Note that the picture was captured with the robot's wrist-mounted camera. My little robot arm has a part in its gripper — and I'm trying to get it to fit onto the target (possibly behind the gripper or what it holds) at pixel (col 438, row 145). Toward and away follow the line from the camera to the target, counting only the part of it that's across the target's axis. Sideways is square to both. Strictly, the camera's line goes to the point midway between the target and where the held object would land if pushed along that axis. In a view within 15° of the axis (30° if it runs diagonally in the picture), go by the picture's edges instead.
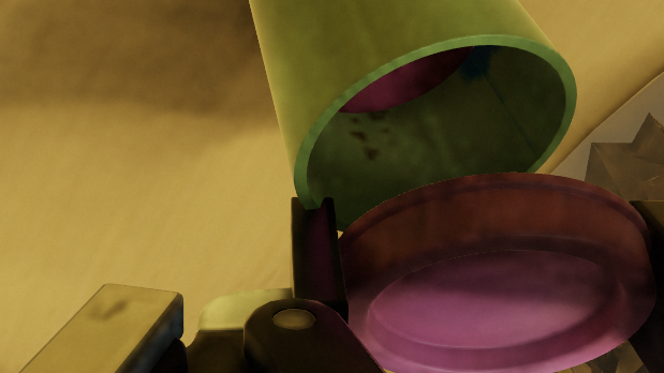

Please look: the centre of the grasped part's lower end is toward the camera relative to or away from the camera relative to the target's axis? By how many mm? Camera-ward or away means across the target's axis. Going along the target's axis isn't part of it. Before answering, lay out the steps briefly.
Leading end at (486, 262), target at (438, 145)
Gap along the axis ≈ 11.5 mm
Pushed straight on, it lands at (457, 204)
Its miss has a component of 61.4 px away from the camera
Scale that way ≈ 3.53 px/mm
Offset = 61.4 / 3.53 = 17.4 mm
Final answer: Away, 17.4 mm
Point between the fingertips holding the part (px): (474, 250)
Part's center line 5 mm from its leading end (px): (490, 291)
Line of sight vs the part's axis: 61°
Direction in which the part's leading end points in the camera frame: [-0.01, -0.75, 0.66]
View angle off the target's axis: 55°
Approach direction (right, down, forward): [-0.26, -0.69, 0.67]
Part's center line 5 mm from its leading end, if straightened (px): (499, 289)
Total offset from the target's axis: 17.5 mm
